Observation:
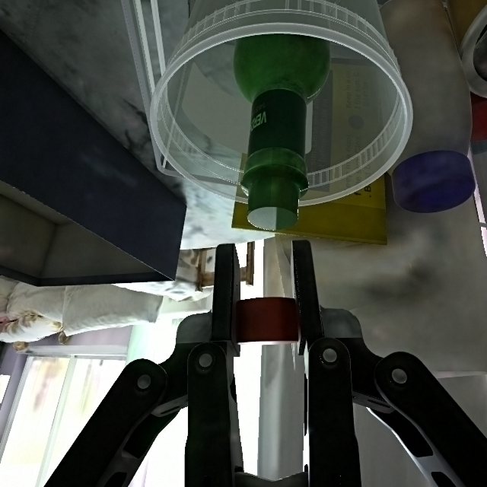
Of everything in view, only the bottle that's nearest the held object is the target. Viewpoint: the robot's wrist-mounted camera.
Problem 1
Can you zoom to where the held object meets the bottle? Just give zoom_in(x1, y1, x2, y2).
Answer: zoom_in(170, 140, 390, 360)
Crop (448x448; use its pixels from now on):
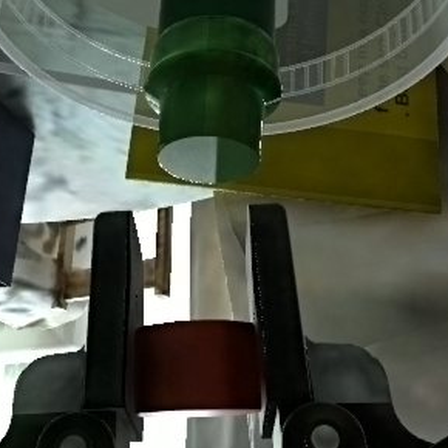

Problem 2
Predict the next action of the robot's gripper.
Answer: Tilt the held object's back end 7 deg left and 5 deg to the near side, pivoting on its leading end. Shift the held object 0.6 mm right and 1.9 mm to the near side. Then guide it straight on.
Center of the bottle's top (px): (208, 161)
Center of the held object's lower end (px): (194, 330)
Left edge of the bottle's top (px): (156, 158)
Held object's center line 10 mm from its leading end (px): (197, 388)
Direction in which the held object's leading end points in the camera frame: [-0.03, -0.95, 0.32]
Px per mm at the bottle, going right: 5.1
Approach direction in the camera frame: [0.09, -0.92, 0.39]
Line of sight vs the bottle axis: 63 deg
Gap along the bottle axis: 33.2 mm
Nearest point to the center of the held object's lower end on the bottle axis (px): (198, 328)
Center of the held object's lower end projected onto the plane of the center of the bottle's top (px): (205, 165)
